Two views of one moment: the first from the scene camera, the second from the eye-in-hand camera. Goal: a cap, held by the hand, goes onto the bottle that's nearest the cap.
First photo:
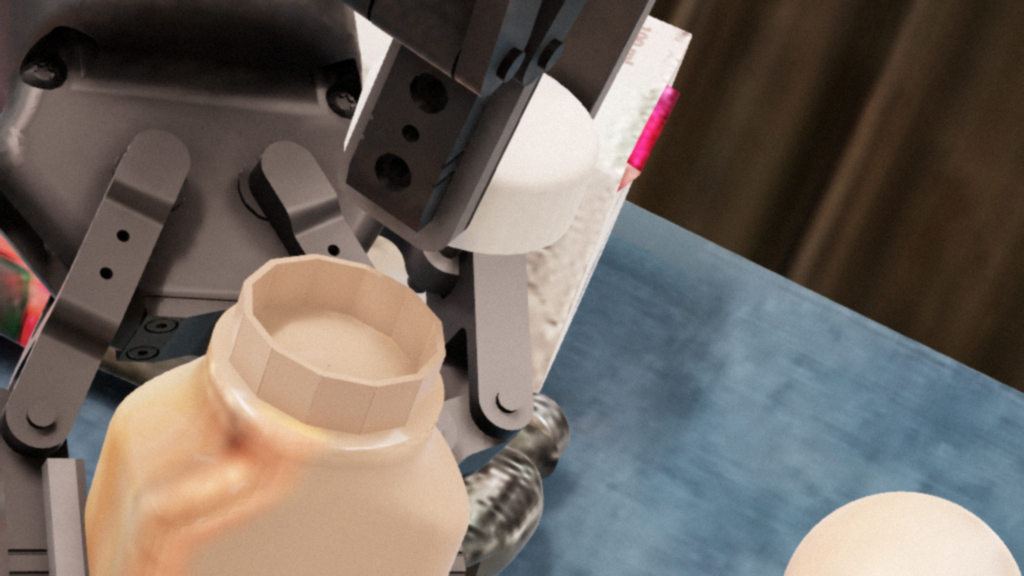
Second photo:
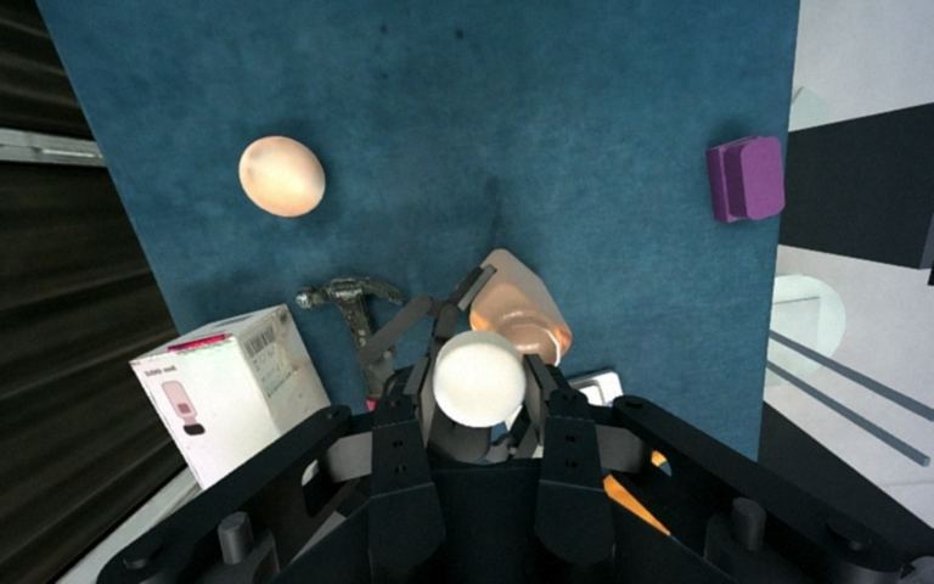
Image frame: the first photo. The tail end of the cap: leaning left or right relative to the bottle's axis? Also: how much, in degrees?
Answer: 0°
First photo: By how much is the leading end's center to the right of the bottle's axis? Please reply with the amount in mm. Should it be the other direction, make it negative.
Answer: +10.0
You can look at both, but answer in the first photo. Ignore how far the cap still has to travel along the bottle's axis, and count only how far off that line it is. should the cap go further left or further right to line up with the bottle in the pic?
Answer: further left
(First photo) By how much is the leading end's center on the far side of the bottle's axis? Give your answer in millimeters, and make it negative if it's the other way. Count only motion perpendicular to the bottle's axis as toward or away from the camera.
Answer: +22.0
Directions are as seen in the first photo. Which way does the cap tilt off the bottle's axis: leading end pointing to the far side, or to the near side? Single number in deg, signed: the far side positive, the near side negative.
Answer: +3
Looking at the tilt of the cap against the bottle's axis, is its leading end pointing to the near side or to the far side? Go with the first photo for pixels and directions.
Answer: far side
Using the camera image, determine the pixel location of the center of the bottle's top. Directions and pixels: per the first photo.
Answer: x=345, y=317
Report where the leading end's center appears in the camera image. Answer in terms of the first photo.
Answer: x=459, y=179
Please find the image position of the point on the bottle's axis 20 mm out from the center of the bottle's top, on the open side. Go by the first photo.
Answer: x=379, y=221
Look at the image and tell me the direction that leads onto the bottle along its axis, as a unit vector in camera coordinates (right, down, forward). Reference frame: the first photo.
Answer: [-0.32, 0.78, 0.53]
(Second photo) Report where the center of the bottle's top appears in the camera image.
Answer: x=526, y=354
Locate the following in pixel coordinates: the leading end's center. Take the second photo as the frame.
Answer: x=478, y=370
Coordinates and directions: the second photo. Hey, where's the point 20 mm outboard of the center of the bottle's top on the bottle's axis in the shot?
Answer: x=530, y=374
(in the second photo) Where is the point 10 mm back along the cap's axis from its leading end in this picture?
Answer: x=479, y=381
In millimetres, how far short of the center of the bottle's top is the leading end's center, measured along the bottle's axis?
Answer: 19.7 mm
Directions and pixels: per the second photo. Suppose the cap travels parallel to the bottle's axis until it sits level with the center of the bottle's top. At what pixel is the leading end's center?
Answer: x=479, y=351
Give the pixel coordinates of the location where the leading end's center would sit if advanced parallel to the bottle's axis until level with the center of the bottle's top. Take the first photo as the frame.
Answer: x=425, y=271
